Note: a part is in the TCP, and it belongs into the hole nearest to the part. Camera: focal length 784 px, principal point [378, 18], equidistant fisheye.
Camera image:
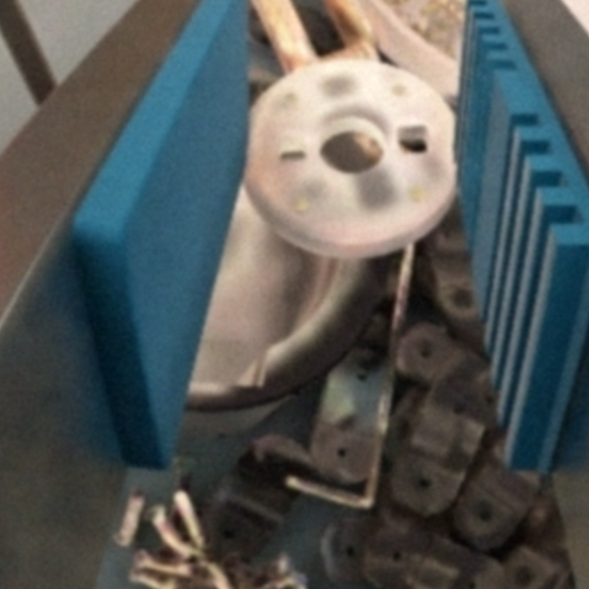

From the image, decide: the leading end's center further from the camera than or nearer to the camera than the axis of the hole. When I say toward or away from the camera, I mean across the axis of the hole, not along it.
further
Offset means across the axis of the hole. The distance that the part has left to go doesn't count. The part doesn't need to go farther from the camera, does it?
No, it doesn't.
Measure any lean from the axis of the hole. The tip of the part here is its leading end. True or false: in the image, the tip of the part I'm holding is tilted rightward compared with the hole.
True
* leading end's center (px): [351, 158]
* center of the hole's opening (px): [204, 216]
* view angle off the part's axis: 32 degrees
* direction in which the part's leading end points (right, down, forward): [-0.04, 0.68, 0.74]
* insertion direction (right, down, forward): [-0.30, 0.59, 0.75]
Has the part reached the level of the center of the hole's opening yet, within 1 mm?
no
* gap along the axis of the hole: 1.7 cm
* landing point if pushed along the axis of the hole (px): [316, 213]
